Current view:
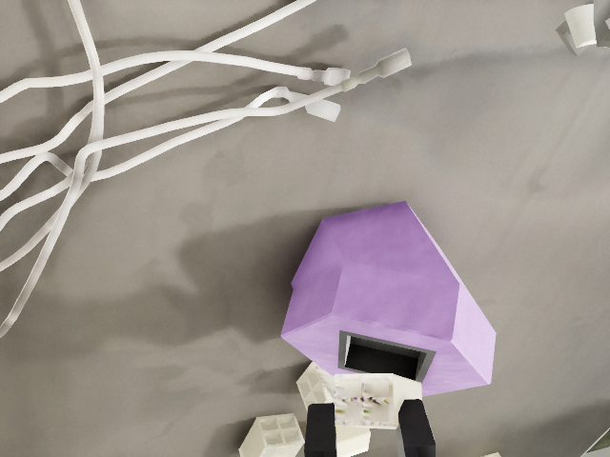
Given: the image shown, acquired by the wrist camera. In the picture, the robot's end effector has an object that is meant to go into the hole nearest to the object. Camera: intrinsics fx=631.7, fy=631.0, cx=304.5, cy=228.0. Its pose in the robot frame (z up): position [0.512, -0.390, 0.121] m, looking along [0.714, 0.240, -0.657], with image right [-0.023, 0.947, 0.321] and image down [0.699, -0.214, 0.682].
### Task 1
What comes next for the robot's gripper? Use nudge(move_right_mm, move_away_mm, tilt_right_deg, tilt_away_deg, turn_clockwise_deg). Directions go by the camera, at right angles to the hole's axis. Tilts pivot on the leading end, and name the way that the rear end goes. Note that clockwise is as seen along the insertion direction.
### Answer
nudge(0.0, 0.5, -11, -11, 25)

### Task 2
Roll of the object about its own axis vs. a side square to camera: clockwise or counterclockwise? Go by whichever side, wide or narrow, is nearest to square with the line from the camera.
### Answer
Counterclockwise

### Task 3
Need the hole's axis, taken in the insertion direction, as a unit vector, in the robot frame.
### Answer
[-0.26, 0.52, -0.81]

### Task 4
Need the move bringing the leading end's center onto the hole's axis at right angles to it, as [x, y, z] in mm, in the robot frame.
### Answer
[0.5, 0.1, -0.1]

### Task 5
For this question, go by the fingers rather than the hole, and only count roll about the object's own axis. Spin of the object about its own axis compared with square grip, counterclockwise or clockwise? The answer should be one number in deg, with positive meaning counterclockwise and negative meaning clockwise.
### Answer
26

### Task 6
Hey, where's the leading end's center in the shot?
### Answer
(379, 378)

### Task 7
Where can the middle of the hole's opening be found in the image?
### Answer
(382, 360)

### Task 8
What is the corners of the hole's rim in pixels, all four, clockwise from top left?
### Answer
(347, 335), (427, 353), (414, 383), (344, 367)

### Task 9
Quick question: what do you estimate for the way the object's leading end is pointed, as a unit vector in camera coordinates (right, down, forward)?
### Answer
[0.04, -0.95, 0.32]

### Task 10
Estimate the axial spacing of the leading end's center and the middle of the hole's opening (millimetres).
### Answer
6 mm

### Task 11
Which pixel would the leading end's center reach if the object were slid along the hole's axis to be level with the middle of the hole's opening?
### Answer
(382, 360)
